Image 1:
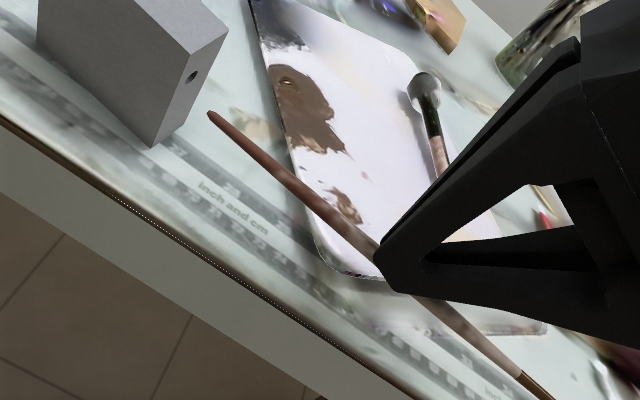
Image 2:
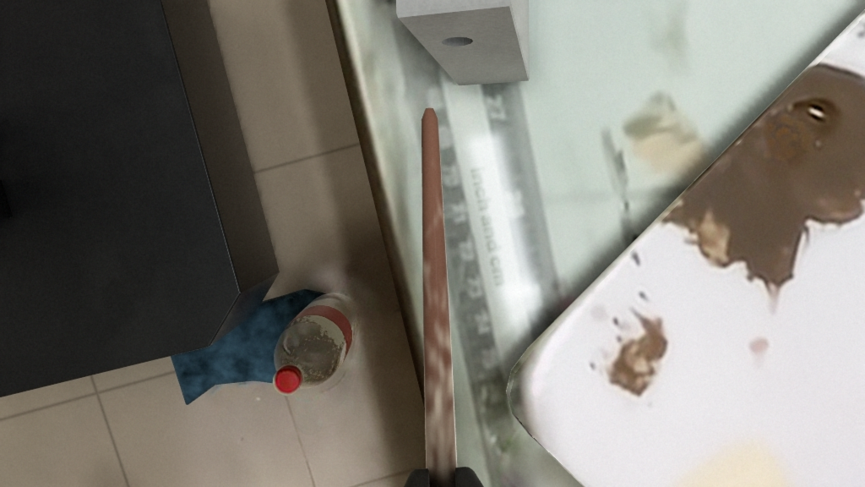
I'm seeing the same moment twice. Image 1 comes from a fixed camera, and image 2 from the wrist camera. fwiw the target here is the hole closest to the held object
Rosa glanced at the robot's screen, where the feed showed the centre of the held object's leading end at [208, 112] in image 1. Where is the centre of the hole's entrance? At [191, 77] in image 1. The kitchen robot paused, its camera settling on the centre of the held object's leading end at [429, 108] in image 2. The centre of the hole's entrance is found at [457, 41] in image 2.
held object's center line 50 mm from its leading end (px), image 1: [330, 215]
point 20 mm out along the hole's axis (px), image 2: [459, 149]
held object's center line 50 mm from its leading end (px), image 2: [438, 370]
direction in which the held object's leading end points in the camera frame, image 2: [-0.03, -1.00, -0.01]
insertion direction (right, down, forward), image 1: [-0.72, -0.69, -0.06]
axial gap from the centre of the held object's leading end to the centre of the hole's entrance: 12.0 mm
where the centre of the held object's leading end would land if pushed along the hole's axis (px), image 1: [179, 85]
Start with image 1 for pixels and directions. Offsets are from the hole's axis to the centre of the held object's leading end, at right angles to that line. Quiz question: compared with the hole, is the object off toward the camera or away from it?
Toward it
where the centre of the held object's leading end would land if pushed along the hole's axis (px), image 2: [427, 43]
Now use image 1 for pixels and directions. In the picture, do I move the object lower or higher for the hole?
Move it higher in the picture.
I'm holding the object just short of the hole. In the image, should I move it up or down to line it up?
up
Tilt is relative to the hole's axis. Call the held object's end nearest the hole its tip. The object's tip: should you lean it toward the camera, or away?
toward
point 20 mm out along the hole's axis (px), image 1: [237, 121]
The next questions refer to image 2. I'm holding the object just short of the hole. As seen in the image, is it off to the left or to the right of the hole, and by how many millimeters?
To the left, 5.5 mm
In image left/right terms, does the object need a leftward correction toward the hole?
No
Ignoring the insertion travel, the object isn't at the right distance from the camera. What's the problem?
It's too far from the camera.
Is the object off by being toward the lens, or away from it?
Away from the lens, 0.8 mm.
